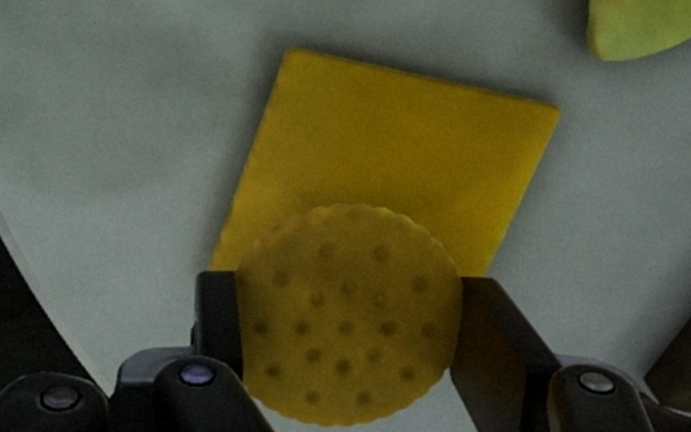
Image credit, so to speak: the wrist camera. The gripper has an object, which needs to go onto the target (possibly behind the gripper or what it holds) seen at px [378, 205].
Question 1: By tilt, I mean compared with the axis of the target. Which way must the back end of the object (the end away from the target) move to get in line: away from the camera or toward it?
Away from the camera

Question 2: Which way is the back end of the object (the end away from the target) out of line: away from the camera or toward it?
Toward it

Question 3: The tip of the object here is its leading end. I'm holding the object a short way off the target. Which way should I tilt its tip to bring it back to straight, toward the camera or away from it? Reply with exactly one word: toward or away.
toward

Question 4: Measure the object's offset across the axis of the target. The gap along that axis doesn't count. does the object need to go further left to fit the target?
no

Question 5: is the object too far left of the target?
yes
